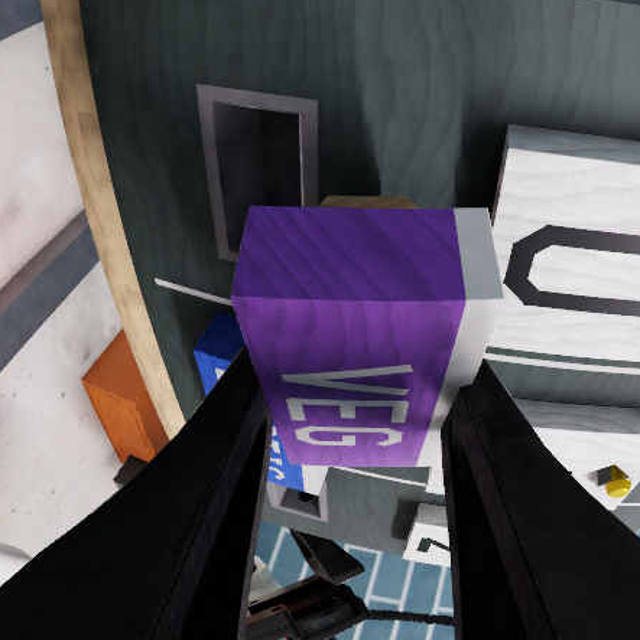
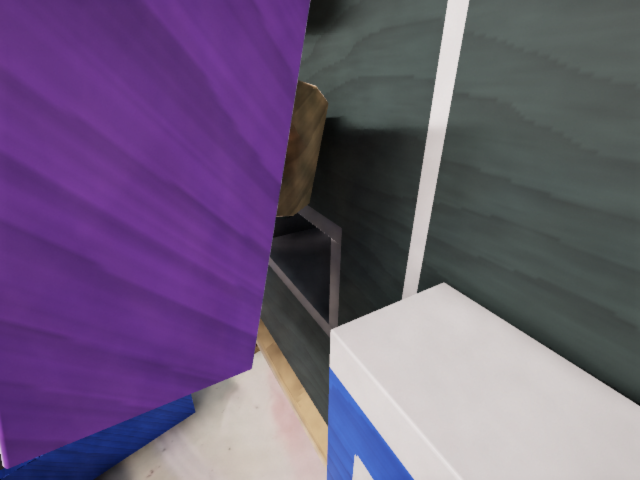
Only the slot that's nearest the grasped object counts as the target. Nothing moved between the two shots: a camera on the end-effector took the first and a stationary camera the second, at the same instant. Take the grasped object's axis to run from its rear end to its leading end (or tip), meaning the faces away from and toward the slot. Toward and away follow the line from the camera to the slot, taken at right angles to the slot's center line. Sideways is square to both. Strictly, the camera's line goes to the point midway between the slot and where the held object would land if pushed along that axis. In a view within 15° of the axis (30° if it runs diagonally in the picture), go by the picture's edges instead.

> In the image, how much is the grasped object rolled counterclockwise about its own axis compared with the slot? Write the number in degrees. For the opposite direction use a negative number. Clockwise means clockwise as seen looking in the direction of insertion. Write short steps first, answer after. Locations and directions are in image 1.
Across its leading end, its midline runs from [328, 254] to [405, 255]
Matched to the slot, that would run from [328, 254] to [405, 255]
So it's rolled about 0°
Answer: 0
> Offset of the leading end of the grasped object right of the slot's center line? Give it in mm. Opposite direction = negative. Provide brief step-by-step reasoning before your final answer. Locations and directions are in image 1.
Leading end at [366, 255], slot at [261, 190]
Gap along the axis ≈ 7.7 mm
Pushed straight in, it lands at [375, 233]
Its miss has a component of 121.5 px right
Scale that way ≈ 4.42 px/mm
Offset = 121.5 / 4.42 = 27.5 mm
Answer: 27.5
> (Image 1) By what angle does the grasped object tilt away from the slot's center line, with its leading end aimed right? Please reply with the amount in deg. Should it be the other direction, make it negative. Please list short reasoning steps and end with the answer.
Leading end at [366, 255]
30 mm back along its center line: [365, 382]
If it were straight, that would be at [324, 362]
The difference has a component of 48.5 px right
At about 5.55 px/mm, that's 48.5 / 5.55 = 8.7 mm
Its rear end leans asin(8.7 / 30) = 17° that way, so its leading end points left
Answer: -17
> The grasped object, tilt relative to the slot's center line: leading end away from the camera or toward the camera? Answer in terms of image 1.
toward
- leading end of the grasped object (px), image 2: [254, 136]
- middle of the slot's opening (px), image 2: [284, 240]
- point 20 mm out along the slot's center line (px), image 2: [203, 261]
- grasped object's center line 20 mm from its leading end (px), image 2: [136, 118]
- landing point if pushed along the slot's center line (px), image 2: [291, 132]
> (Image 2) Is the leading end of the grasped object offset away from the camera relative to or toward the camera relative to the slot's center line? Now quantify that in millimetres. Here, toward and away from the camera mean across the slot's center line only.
15.6 mm toward
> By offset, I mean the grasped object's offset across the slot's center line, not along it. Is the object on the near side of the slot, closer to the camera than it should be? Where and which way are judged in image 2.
Yes
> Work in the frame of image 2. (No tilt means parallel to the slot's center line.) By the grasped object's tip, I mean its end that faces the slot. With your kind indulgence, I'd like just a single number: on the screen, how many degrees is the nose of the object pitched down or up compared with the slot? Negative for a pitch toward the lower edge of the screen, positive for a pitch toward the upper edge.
-9°
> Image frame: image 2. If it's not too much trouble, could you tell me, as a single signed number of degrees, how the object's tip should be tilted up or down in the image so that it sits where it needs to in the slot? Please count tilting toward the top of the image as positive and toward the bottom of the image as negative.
+9°
